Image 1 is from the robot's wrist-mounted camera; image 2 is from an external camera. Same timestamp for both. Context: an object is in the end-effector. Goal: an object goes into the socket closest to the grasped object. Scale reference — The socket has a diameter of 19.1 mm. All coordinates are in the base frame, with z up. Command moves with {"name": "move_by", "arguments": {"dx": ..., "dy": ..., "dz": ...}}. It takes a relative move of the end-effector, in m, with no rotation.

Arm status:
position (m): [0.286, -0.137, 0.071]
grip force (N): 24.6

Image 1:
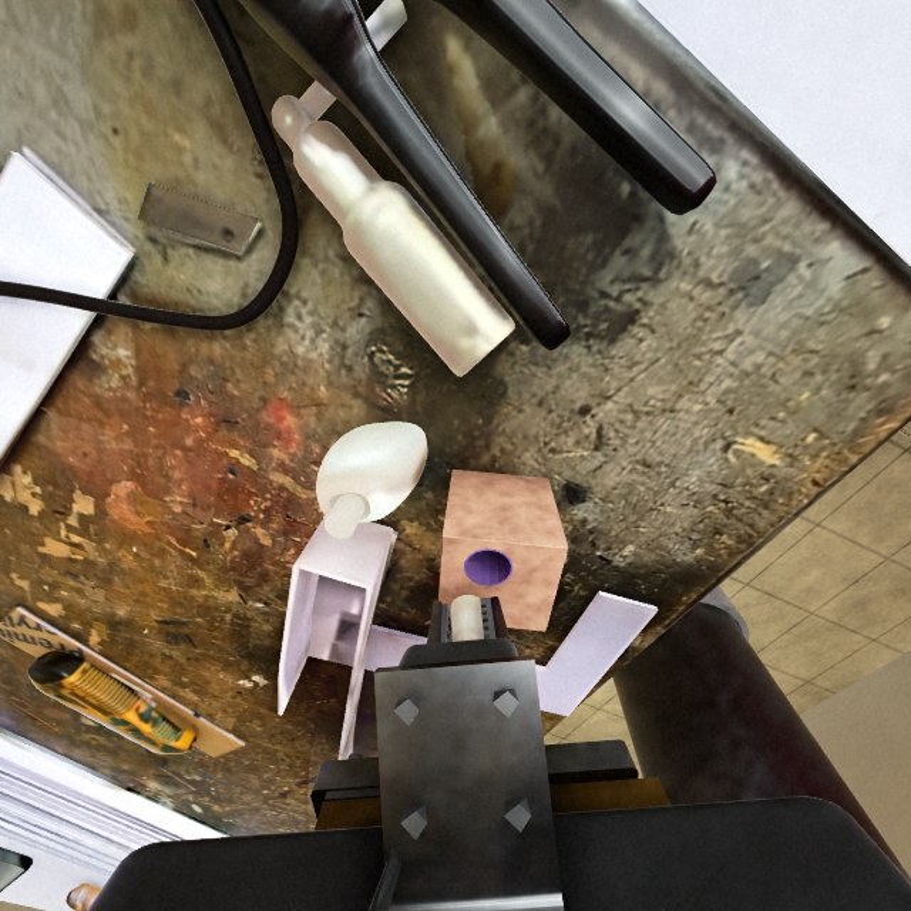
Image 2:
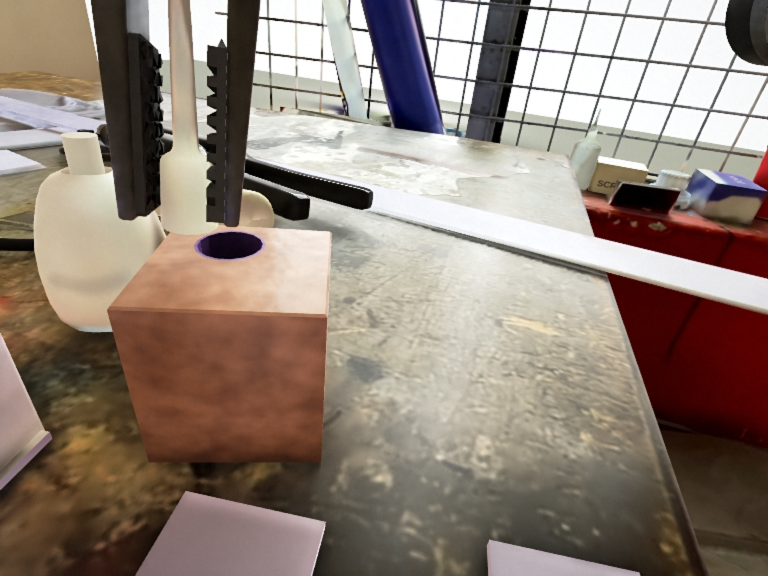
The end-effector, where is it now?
[0.286, -0.137, 0.071]
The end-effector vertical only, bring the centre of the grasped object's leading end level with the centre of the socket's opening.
{"name": "move_by", "arguments": {"dx": 0.000, "dy": 0.000, "dz": -0.011}}
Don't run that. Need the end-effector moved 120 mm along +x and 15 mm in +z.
{"name": "move_by", "arguments": {"dx": 0.120, "dy": 0.000, "dz": 0.015}}
